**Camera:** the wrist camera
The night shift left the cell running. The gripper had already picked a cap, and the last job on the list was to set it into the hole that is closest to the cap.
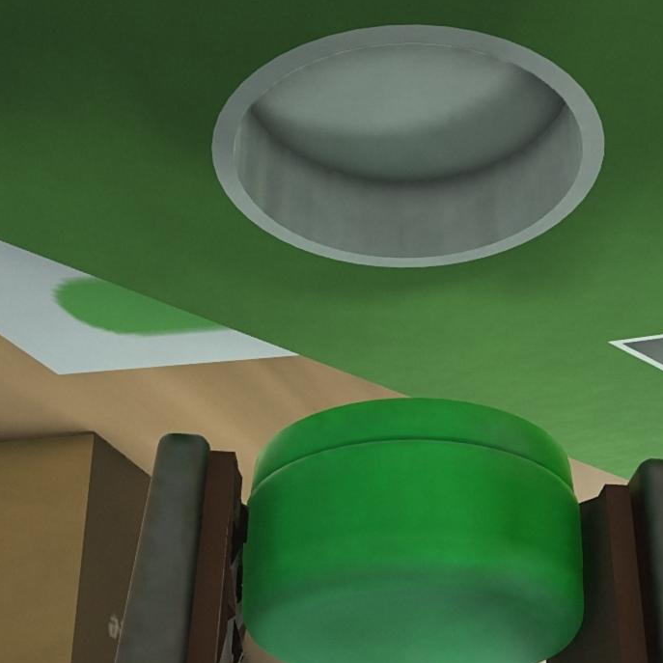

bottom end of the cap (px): (412,481)
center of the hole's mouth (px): (407,166)
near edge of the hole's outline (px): (406,42)
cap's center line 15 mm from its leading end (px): (412,636)
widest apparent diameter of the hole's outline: 349 px
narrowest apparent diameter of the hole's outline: 214 px
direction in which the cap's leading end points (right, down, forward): [0.00, -0.88, 0.48]
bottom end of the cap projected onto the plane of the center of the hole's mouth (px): (409,244)
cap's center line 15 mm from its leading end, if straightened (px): (413,643)
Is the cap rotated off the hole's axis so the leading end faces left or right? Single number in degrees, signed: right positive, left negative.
0
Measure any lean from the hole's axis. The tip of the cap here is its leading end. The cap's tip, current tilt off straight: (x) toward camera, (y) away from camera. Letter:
y
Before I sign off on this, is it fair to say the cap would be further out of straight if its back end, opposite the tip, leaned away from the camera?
No
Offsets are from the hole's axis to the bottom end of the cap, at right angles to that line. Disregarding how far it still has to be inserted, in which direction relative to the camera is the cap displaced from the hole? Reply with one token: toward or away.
away
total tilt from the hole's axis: 8 degrees
